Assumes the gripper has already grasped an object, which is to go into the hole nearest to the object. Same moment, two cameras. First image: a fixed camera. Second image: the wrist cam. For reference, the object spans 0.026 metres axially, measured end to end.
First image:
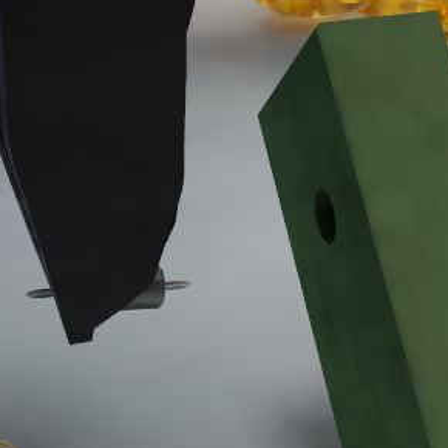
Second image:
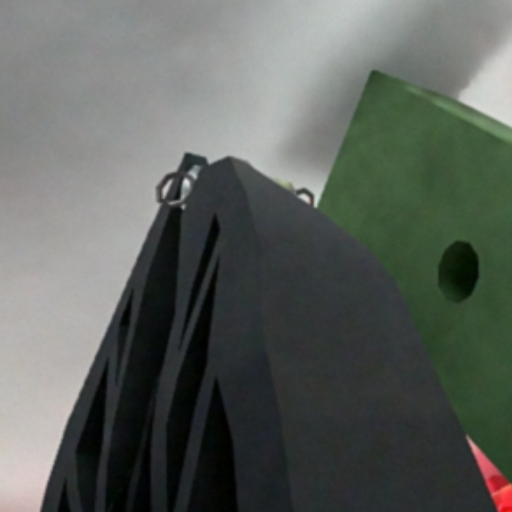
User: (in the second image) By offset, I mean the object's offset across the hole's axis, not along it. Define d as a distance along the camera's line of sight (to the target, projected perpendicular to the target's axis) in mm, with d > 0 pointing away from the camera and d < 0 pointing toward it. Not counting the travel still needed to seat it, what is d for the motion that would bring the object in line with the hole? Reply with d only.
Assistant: -6.1

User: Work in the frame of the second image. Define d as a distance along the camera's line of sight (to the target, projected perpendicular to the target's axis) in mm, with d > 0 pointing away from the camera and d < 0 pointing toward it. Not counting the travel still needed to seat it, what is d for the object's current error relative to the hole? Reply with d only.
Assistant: 6.1

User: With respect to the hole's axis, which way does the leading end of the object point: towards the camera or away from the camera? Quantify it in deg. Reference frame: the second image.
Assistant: away, 5 degrees

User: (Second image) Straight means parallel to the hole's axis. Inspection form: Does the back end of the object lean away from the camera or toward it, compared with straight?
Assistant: The back end leans 5° toward the camera.

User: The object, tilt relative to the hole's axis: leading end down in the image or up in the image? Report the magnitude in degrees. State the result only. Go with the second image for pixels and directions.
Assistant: up, 6 degrees
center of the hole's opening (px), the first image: (325, 215)
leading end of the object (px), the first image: (192, 284)
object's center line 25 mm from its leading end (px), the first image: (33, 294)
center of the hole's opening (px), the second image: (457, 271)
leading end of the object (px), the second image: (313, 207)
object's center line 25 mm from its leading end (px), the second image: (165, 188)
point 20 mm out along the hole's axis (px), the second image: (354, 245)
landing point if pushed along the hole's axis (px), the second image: (438, 241)
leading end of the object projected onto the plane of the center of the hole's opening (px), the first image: (331, 257)
